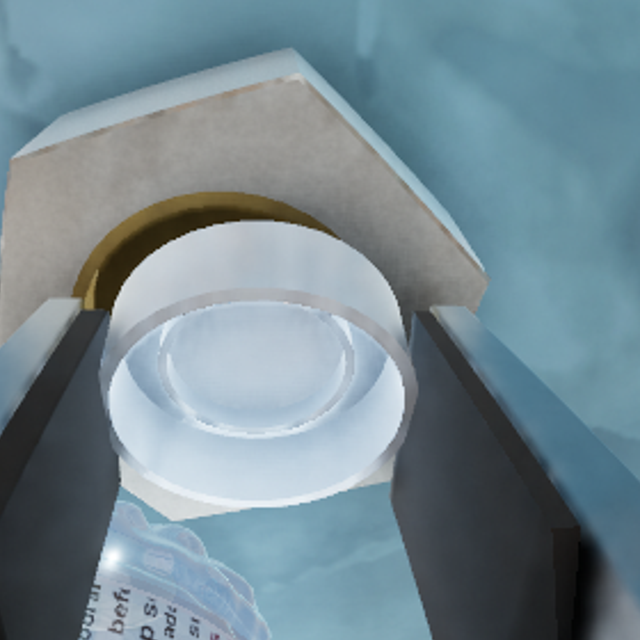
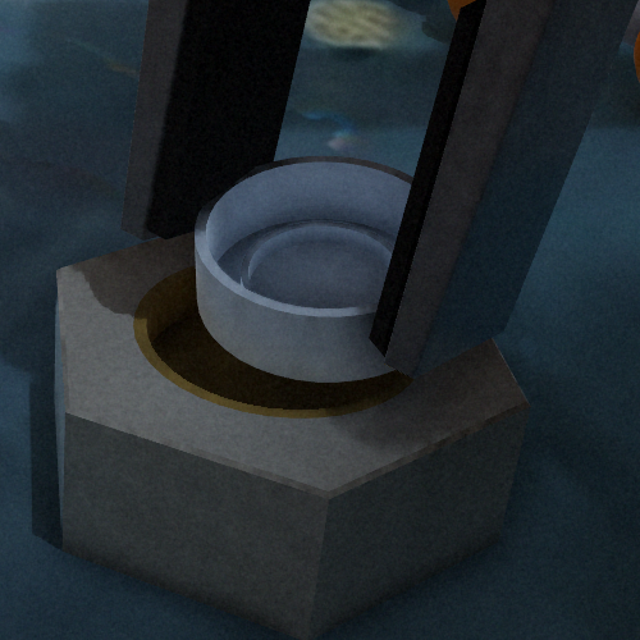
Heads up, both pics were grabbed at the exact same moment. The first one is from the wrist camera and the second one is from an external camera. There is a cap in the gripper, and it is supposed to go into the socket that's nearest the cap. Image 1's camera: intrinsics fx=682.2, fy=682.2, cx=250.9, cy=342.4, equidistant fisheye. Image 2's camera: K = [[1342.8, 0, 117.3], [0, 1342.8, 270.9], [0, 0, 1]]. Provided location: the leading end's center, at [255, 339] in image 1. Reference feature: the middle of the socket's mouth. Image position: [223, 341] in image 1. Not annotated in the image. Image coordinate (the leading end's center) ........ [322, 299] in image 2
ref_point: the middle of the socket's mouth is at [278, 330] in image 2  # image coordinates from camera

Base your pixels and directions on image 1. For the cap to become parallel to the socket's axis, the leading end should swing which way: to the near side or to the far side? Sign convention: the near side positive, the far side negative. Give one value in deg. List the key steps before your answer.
Leading end at [255, 339]
10 mm back along its center line: [256, 402]
If it were straight, that would be at [254, 389]
The difference has a component of 13.7 px to the far side
At about 7.6 px/mm, that's 13.7 / 7.6 = 1.8 mm
Its back end leans asin(1.8 / 10) = 10° that way, so its leading end points to the near side
Final answer: -10
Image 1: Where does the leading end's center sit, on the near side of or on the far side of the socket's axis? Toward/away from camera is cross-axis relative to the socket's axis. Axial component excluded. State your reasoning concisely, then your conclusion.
Image 1: leading end at [255, 339], socket at [223, 341]
Image 2: leading end at [322, 299], socket at [278, 330]
Let g be the gap along the axis, d the offset away from image 1's camera, and s the offset to the right in image 1
s ≈ 4.0 mm
In image 1 it looks -0.6 mm out along the axis: 0.53 g + 0.85 d - 0.04 s = -0.6
In image 2 it looks 4.8 mm out along the axis: 0.84 g - 0.44 d - 0.32 s = 4.8
Solving: g = 5.3 mm, d = -3.8 mm
Final answer: Near side
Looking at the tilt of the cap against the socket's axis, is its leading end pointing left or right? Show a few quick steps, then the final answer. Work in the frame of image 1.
Leading end at [255, 339]
10 mm back along its center line: [256, 402]
If it were straight, that would be at [254, 389]
The difference has a component of 3.0 px right
At about 9.41 px/mm, that's 3.0 / 9.41 = 0.3 mm
Its back end leans asin(0.3 / 10) = 2° that way, so its leading end points left
Final answer: Left
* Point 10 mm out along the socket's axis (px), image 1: [218, 387]
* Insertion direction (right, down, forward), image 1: [0.02, -0.53, 0.85]
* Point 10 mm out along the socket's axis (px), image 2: [285, 268]
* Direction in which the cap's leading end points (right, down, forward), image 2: [0.07, 0.77, 0.63]
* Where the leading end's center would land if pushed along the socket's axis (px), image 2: [317, 331]
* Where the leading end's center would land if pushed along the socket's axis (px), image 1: [256, 317]
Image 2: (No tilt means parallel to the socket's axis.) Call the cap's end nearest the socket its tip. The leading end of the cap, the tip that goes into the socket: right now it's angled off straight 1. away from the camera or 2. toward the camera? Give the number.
1
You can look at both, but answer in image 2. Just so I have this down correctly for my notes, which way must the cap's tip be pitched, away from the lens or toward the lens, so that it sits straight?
Toward
